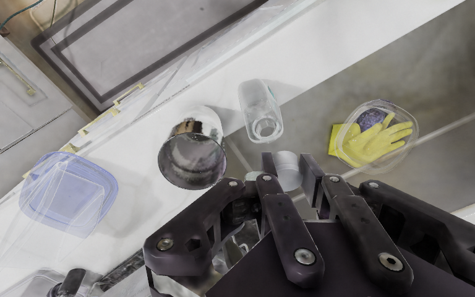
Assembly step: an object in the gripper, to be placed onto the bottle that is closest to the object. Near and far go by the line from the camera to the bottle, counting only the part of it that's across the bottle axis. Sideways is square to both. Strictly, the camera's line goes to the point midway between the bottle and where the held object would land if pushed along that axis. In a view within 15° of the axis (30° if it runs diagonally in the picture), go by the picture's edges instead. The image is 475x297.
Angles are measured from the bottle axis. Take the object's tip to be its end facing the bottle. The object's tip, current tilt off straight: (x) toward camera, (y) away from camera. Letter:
x
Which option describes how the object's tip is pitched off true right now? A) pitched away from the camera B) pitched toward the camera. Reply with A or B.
B
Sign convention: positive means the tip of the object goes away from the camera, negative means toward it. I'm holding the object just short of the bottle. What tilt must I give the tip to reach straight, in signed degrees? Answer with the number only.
7
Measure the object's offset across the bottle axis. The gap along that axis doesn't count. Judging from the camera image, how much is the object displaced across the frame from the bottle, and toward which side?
2 mm toward the right
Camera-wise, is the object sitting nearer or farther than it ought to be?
farther
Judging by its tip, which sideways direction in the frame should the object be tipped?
Left
